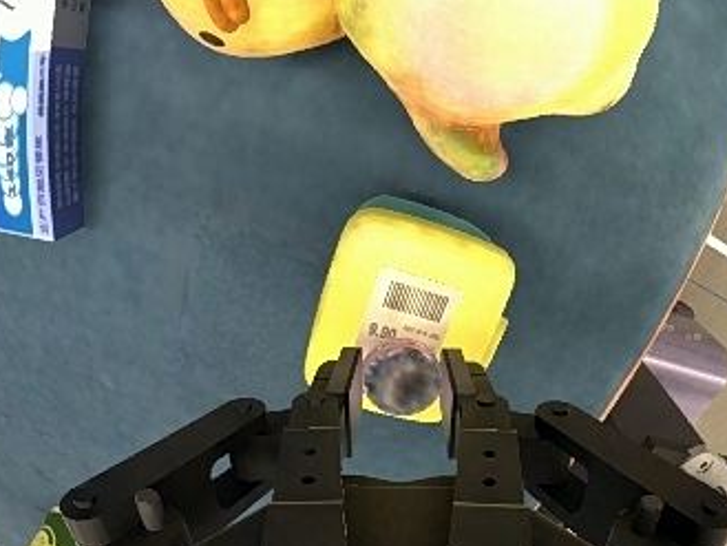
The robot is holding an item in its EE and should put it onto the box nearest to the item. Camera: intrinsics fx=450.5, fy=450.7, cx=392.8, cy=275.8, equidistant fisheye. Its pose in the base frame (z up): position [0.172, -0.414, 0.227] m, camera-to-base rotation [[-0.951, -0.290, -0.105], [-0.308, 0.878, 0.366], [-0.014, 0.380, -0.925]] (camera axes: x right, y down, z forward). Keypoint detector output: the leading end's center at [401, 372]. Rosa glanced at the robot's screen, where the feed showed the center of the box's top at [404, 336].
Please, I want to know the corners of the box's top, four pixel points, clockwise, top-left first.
[359, 231], [507, 278], [440, 419], [312, 386]
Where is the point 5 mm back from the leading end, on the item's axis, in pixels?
[400, 379]
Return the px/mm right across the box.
2.5
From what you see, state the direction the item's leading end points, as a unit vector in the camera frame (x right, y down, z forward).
[0.03, -0.30, 0.95]
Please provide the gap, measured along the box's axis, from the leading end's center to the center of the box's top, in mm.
23 mm
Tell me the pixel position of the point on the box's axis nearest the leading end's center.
[404, 369]
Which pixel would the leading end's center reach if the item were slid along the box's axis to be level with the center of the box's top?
[401, 339]
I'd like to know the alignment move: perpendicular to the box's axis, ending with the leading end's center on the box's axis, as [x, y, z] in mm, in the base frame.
[-0.8, -1.6, 0.0]
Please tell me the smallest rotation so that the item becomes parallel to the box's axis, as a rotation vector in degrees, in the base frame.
[-4, -2, 0]
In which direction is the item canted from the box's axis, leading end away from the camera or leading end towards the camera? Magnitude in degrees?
away, 4.7°
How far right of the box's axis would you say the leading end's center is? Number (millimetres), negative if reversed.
-1
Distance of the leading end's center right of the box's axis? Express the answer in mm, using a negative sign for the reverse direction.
-1
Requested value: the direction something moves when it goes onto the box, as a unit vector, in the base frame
[0.00, 0.00, -1.00]
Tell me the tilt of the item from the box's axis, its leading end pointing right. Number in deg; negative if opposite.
0.9
